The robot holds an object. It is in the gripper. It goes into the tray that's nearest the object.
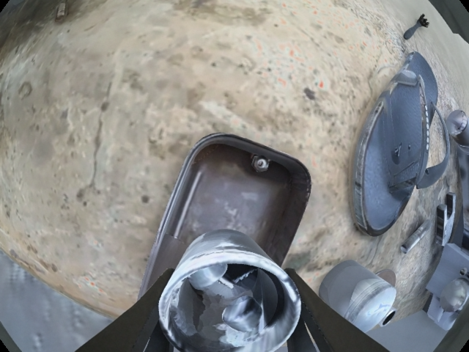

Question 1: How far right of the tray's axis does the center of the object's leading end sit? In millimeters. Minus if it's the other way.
2.7

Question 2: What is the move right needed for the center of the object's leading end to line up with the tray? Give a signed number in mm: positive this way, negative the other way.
-2.7

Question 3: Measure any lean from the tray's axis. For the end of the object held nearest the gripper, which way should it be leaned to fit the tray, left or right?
right

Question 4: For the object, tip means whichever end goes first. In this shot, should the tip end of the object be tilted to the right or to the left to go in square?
It should be tilted to the left.

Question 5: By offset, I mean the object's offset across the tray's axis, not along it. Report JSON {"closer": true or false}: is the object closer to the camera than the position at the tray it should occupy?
{"closer": false}

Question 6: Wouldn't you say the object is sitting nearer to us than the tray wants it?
No

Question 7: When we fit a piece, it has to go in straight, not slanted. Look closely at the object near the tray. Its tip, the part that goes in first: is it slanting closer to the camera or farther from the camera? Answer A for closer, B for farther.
B

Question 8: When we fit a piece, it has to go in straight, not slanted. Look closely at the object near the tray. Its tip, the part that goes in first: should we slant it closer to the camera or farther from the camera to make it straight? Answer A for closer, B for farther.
A
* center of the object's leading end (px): (222, 269)
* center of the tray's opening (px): (217, 260)
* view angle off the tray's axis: 30 degrees
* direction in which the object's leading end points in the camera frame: [-0.02, 0.08, 1.00]
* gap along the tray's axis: 6.7 mm
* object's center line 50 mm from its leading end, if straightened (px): (231, 324)
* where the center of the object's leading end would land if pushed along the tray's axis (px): (221, 264)
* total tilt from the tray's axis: 12 degrees
